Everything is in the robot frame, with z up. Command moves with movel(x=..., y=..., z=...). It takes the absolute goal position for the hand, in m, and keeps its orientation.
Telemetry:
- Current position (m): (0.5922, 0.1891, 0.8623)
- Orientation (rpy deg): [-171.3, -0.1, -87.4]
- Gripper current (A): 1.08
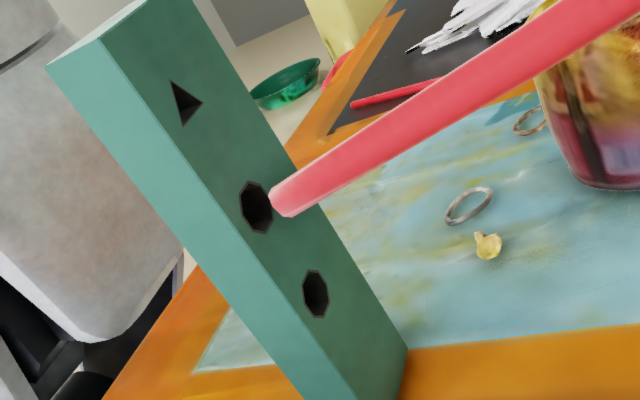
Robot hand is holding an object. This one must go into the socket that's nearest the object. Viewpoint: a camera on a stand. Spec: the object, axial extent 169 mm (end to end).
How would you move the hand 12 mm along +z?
movel(x=0.5922, y=0.1891, z=0.8743)
